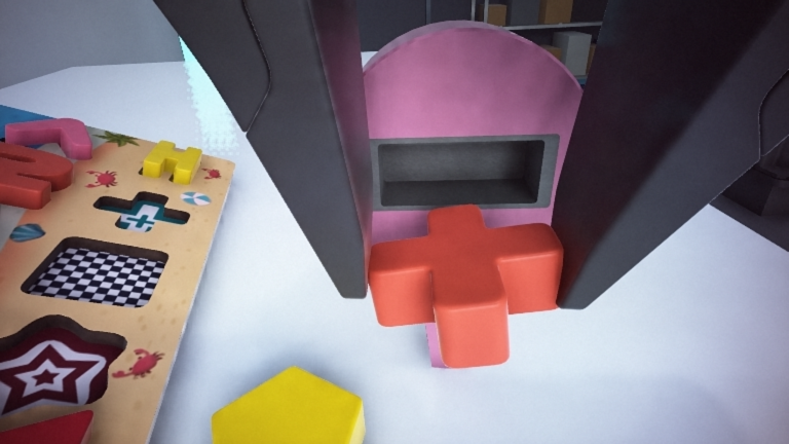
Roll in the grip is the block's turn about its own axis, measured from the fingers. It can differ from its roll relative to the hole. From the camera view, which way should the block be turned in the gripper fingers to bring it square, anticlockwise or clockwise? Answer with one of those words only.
clockwise
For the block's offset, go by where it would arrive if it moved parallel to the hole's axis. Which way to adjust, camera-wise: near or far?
Near.
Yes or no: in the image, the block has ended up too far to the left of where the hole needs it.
Yes
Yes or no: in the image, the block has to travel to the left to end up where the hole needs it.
No
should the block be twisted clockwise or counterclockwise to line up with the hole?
clockwise
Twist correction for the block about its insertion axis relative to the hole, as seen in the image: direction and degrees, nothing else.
clockwise 7°
